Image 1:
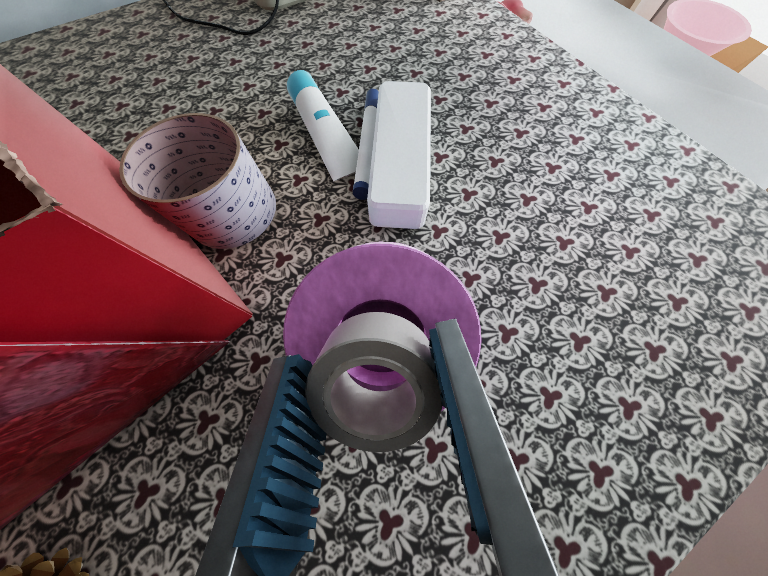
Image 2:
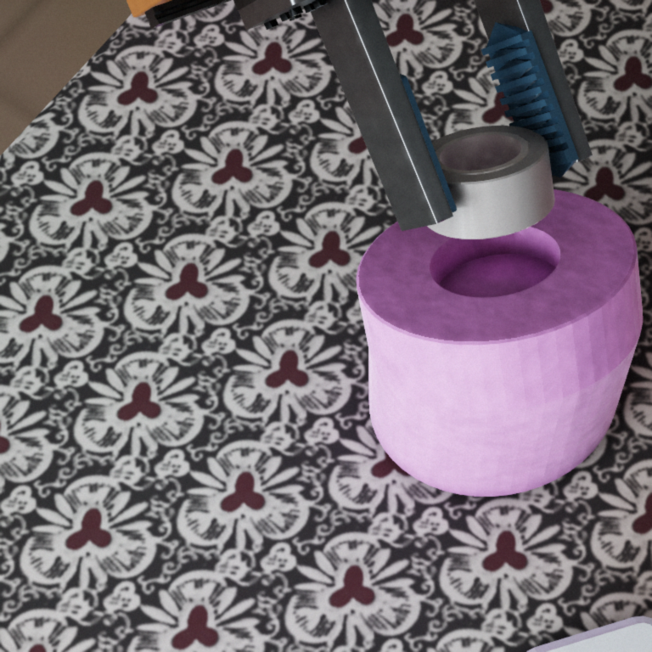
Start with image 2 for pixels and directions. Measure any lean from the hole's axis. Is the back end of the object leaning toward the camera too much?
No

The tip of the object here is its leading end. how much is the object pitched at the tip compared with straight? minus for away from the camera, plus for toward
+6°

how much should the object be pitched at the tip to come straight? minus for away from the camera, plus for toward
-6°

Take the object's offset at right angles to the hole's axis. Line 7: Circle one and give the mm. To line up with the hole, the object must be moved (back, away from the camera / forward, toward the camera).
Back, away from the camera, 1.8 mm

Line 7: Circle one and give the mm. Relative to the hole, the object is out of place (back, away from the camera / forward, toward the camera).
Forward, toward the camera, 1.8 mm

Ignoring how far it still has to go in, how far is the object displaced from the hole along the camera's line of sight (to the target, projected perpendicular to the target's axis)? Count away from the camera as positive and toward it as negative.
-1.8 mm
